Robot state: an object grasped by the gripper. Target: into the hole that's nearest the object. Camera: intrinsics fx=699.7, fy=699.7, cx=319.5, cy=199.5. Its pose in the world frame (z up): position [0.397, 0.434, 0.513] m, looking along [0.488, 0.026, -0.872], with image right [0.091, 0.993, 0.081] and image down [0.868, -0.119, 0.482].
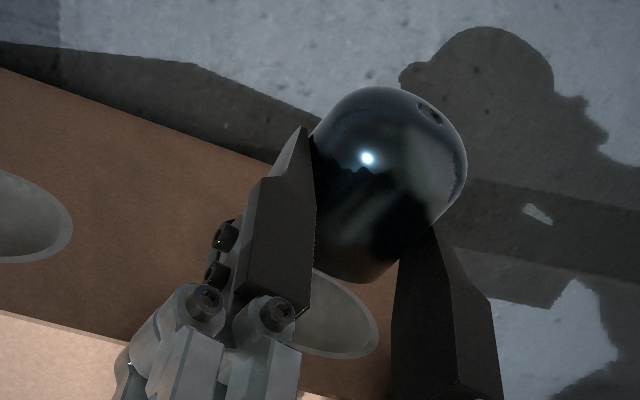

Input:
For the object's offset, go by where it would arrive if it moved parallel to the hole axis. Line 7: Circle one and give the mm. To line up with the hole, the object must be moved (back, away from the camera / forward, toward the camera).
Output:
Forward, toward the camera, 11 mm
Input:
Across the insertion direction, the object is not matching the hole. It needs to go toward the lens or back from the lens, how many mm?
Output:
Toward the lens, 11 mm.
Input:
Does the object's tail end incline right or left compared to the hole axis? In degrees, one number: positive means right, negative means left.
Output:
11
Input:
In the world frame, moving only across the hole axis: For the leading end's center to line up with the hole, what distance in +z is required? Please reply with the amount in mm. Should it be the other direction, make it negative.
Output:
12
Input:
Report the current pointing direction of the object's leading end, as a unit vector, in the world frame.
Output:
[0.76, -0.62, -0.17]
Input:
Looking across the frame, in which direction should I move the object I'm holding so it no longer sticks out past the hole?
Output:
To the right.
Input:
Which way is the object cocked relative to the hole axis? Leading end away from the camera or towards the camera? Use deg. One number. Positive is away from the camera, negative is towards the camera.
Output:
7
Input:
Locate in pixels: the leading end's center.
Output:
x=325, y=231
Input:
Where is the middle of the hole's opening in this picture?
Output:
x=302, y=304
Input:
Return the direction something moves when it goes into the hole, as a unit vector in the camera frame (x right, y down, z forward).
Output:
[-0.43, 0.81, 0.41]
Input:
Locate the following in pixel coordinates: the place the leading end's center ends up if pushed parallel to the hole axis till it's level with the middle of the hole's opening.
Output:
x=300, y=276
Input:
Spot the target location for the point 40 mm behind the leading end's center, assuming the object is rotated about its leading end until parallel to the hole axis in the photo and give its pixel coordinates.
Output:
x=399, y=94
